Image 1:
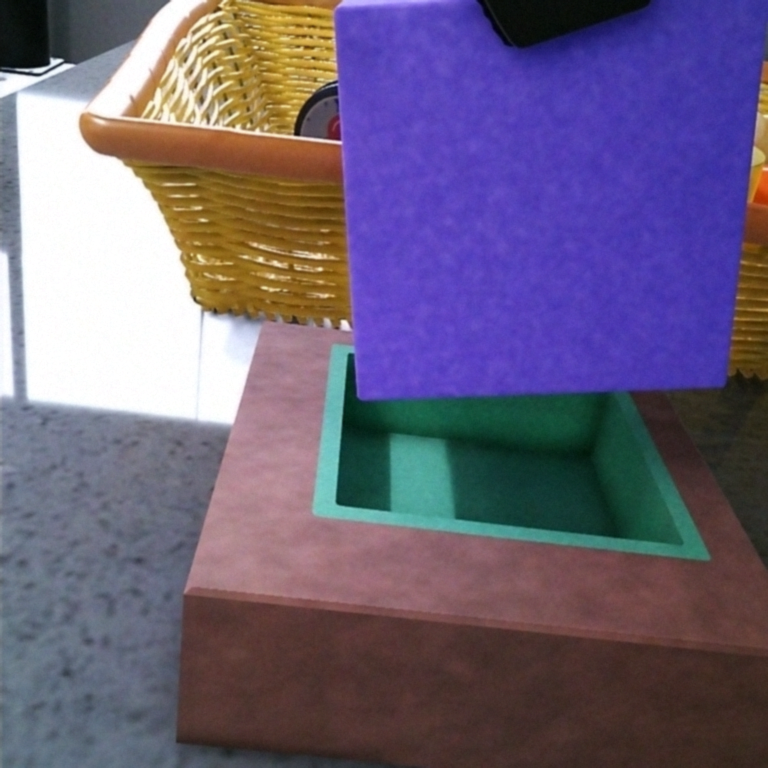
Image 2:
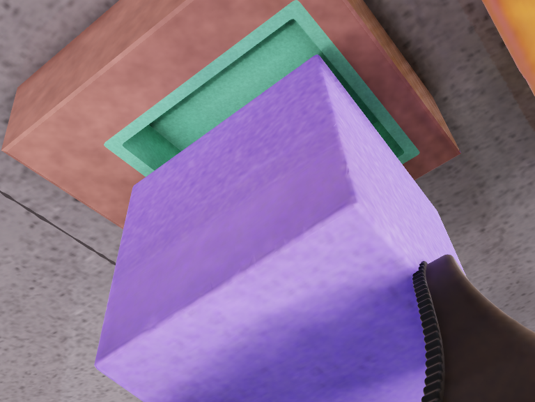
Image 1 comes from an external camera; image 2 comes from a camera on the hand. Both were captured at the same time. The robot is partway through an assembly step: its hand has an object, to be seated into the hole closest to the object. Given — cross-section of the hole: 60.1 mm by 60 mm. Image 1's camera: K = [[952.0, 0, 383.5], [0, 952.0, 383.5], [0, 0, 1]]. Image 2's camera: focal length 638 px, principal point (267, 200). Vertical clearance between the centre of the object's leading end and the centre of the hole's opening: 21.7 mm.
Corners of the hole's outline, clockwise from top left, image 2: (120, 145), (293, 17), (406, 152), (251, 244)
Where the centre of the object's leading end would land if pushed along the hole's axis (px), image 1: (497, 429)
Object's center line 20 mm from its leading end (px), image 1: (520, 226)
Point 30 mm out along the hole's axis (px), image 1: (524, 294)
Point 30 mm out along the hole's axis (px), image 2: (283, 224)
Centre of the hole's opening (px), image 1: (494, 436)

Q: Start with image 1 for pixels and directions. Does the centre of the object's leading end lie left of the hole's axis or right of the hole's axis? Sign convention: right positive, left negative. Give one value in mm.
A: +0.4

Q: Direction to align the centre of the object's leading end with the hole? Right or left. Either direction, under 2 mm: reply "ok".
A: ok
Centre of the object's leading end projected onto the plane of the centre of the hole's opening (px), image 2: (278, 146)

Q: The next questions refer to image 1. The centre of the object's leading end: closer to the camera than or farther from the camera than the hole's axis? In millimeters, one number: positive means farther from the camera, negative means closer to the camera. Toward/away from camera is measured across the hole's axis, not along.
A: +2.9
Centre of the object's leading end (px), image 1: (519, 330)
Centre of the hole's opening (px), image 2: (269, 149)

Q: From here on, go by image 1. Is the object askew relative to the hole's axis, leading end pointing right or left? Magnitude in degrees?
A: 10.9° right

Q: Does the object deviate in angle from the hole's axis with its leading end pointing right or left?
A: Right
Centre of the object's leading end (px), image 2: (289, 198)

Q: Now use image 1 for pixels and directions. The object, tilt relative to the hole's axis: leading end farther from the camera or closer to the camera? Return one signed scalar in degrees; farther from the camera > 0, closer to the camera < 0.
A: -0.7

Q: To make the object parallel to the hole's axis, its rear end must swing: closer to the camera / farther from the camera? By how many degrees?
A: 0.7° closer
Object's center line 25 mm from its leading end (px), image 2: (297, 260)
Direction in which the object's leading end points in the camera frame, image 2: [-0.05, -0.58, 0.81]

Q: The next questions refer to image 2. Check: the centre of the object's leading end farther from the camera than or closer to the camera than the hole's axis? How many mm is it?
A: 0.4 mm closer

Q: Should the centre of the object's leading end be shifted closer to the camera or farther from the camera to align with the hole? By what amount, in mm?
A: 0.4 mm farther
